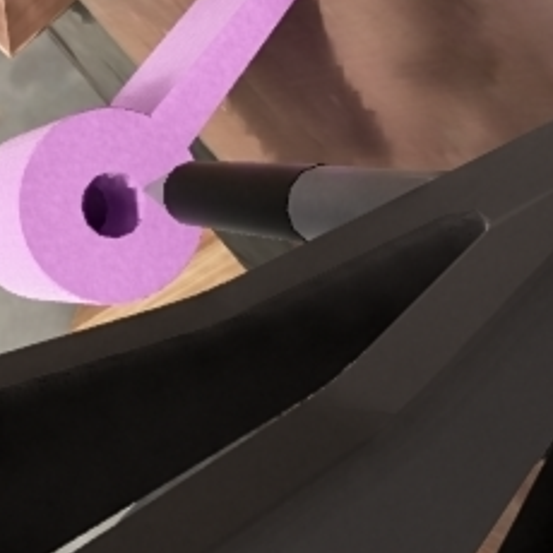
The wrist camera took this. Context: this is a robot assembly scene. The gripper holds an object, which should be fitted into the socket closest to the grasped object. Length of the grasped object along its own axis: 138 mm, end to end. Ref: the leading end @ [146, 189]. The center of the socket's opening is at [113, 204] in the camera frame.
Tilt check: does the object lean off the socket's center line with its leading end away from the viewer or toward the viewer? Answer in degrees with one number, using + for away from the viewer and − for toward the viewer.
-5
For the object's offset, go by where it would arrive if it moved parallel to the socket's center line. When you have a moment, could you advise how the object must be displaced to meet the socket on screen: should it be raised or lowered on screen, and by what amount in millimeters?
Lowered, 1.3 mm
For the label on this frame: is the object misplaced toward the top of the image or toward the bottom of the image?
Top
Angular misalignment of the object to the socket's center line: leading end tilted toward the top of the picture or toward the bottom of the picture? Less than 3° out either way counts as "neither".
up
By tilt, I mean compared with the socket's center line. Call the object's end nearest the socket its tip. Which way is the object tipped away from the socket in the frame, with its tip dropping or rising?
rising
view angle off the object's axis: 22°
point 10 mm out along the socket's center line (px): [134, 201]
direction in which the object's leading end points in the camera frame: [-0.39, 0.07, 0.92]
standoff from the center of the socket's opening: 19.1 mm
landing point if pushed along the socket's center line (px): [106, 196]
